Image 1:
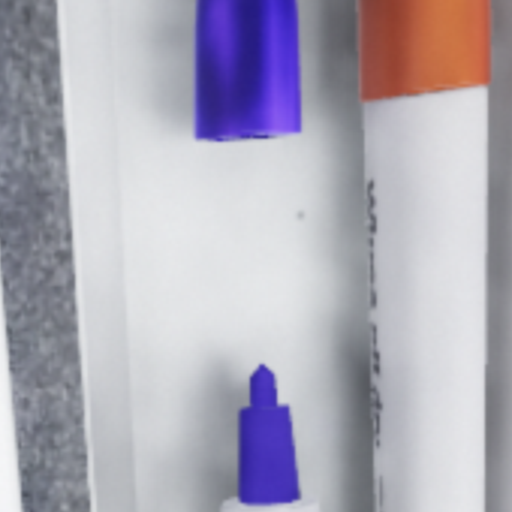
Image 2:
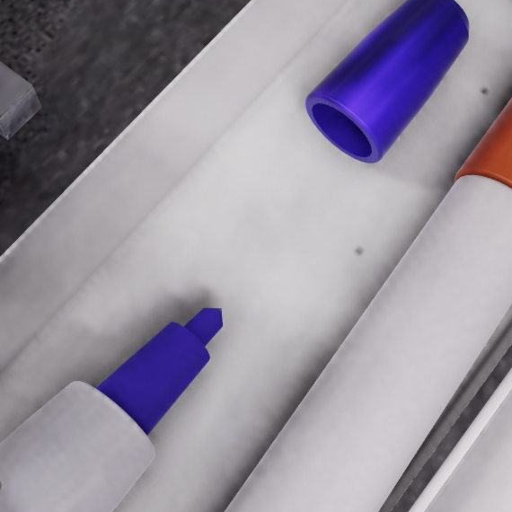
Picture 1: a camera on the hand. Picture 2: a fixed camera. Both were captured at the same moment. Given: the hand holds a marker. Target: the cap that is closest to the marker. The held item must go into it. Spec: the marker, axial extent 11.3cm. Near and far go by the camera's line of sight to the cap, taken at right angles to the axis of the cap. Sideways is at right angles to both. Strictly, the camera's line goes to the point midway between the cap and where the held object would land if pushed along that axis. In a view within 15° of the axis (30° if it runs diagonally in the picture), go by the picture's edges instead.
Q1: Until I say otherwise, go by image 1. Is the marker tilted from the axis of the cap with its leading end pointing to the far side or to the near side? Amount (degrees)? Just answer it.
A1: 8° to the far side

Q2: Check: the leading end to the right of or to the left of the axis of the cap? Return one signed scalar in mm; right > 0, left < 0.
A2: 1.8

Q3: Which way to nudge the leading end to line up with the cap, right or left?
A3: left

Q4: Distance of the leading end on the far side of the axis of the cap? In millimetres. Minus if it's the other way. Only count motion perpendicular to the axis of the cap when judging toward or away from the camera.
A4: 4.0

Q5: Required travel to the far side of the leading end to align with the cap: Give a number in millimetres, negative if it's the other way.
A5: -4.0

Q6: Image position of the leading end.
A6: (261,362)

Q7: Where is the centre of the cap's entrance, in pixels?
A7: (247,138)

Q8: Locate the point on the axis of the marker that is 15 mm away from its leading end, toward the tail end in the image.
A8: (267,456)

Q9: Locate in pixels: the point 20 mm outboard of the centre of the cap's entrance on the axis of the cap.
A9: (249,280)

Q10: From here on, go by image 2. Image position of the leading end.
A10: (221,308)

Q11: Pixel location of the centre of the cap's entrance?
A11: (341,130)

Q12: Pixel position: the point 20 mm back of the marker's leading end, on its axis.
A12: (125,407)

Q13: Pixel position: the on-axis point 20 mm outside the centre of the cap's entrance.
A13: (260,223)

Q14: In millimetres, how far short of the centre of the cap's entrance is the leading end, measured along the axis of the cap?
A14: 33.2 mm

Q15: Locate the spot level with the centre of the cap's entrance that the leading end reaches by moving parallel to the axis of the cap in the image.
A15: (357,150)

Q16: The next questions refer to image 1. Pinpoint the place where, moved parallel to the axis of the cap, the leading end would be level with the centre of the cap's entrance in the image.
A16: (259,138)
